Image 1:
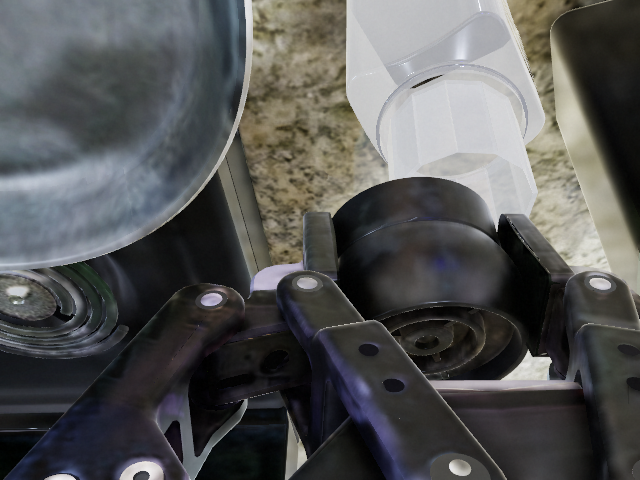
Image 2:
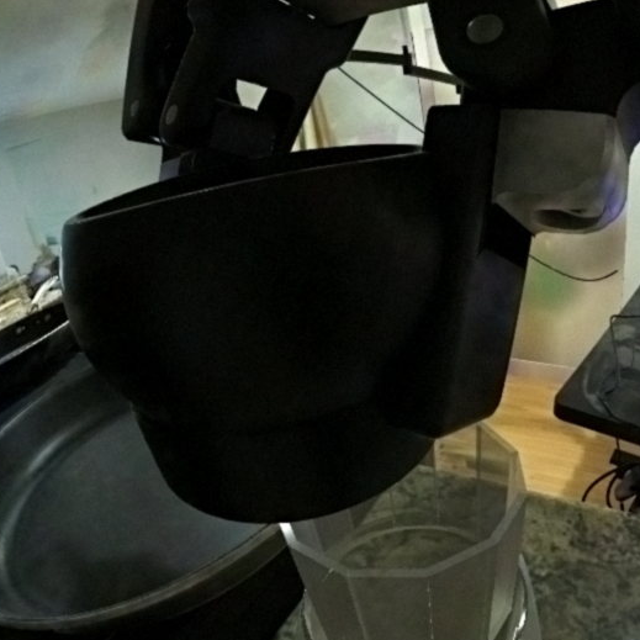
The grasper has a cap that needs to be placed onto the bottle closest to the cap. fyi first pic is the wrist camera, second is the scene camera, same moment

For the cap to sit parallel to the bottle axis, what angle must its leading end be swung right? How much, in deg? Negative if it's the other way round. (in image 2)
2

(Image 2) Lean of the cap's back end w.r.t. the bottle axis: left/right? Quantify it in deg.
right, 2°

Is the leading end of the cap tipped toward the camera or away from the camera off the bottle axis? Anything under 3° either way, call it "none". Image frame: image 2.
away

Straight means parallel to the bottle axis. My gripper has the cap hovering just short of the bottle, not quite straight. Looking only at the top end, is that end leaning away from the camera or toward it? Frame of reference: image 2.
Toward the camera.

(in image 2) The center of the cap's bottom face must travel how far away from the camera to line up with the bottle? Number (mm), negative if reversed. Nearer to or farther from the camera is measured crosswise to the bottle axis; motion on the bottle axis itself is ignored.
-9

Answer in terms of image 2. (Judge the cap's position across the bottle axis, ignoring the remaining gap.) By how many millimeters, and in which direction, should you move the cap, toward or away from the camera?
9 mm toward the camera

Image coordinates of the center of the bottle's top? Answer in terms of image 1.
[462, 203]

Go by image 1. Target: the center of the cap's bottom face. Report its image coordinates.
[407, 236]

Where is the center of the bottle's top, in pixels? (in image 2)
[397, 475]

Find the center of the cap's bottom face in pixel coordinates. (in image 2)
[295, 413]

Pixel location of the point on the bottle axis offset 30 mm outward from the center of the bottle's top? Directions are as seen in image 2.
[371, 295]

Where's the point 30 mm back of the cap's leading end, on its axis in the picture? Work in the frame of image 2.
[258, 231]

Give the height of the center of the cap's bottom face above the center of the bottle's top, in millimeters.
10 mm

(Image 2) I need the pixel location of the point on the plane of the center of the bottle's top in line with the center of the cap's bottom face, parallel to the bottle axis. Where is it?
[309, 462]

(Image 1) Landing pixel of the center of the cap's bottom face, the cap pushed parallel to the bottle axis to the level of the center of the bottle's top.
[405, 211]
